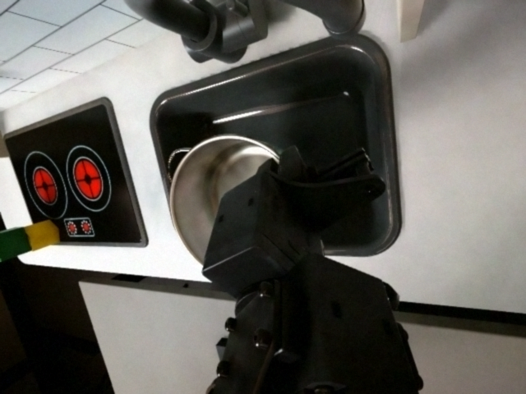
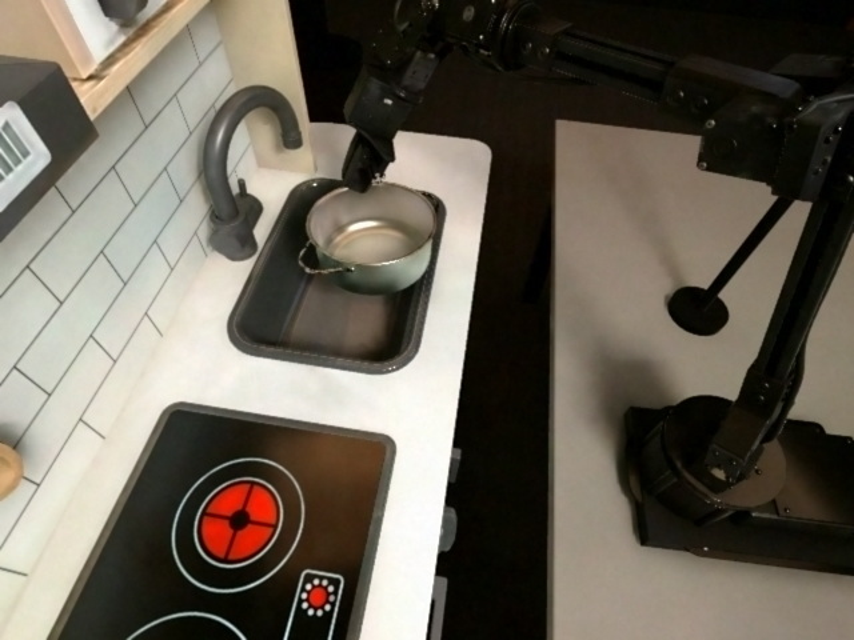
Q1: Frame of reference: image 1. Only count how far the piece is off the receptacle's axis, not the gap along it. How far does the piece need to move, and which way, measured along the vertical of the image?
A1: 29 mm toward the top
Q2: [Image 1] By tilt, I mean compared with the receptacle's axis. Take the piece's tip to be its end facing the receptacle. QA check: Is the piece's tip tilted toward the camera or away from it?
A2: The tip is tilted 4° away from the camera.
